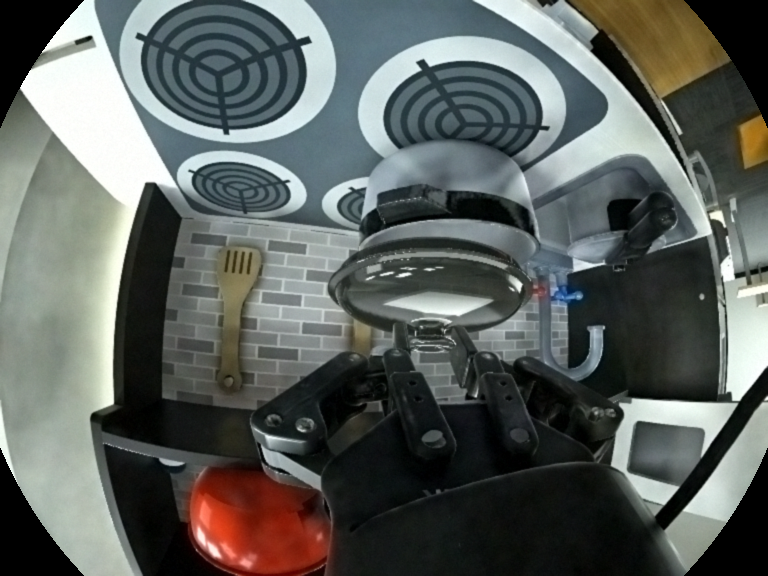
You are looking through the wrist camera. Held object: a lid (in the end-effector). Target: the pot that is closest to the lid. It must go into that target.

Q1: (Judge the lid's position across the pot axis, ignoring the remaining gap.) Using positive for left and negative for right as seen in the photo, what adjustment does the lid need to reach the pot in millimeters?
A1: -12 mm
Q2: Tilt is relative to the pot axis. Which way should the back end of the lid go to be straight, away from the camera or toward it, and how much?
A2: Away from the camera, 12 degrees.
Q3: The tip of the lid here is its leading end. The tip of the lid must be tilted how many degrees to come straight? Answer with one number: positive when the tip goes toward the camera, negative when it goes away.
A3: +12°
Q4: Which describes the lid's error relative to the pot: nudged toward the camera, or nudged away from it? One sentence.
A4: It's nudged toward the camera.
